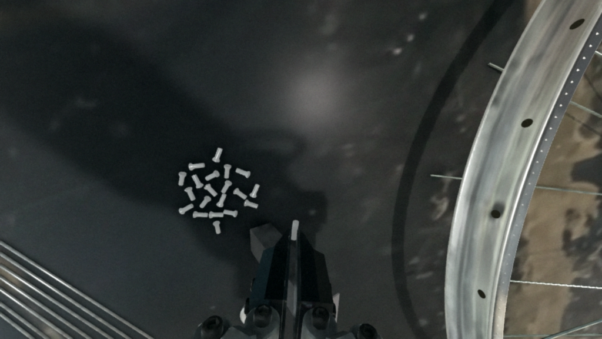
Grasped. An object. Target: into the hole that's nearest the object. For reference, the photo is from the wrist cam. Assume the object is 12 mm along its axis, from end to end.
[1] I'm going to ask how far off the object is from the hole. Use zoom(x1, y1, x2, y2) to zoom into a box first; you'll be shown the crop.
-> zoom(250, 180, 350, 280)
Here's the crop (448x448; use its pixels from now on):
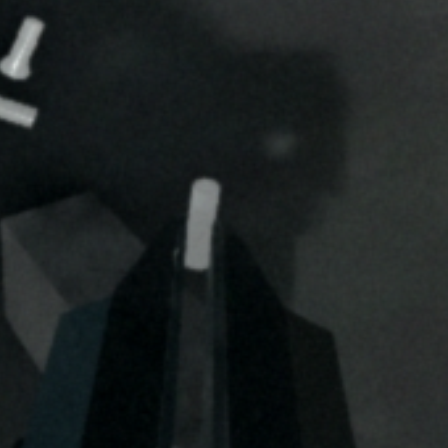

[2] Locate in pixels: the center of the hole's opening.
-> (208, 399)

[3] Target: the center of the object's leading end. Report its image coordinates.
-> (195, 260)

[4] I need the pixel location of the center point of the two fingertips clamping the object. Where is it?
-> (198, 228)

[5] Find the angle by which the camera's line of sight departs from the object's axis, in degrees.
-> 52

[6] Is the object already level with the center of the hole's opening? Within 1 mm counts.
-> no

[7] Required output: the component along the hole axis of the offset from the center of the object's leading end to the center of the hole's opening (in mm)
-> 25.6

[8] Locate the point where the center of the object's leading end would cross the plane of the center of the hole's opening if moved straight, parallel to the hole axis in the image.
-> (192, 408)

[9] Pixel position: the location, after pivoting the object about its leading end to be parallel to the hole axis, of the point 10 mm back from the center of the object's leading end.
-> (197, 198)

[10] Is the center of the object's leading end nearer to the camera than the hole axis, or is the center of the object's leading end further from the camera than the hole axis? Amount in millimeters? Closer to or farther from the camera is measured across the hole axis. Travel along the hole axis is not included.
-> 1.9 mm nearer

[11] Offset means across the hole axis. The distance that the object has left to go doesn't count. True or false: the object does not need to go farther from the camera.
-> False
